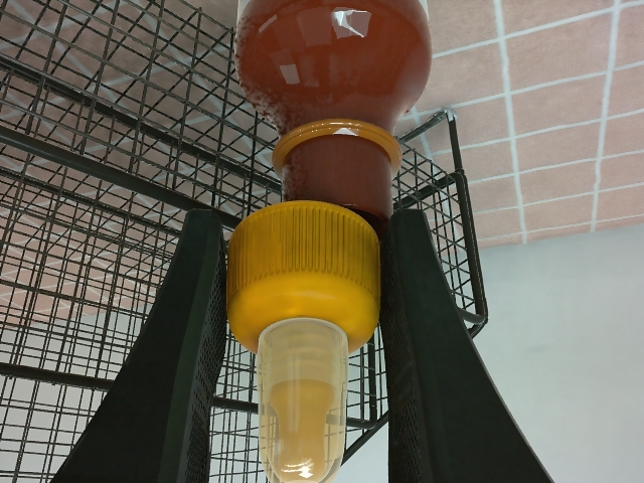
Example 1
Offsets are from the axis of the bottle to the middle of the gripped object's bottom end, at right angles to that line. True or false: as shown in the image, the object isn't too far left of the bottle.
False
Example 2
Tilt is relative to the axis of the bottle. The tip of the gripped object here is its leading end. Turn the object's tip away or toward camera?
toward
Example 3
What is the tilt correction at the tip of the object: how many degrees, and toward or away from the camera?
12° toward the camera
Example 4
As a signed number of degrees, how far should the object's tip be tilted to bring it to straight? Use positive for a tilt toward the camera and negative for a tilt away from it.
+12°
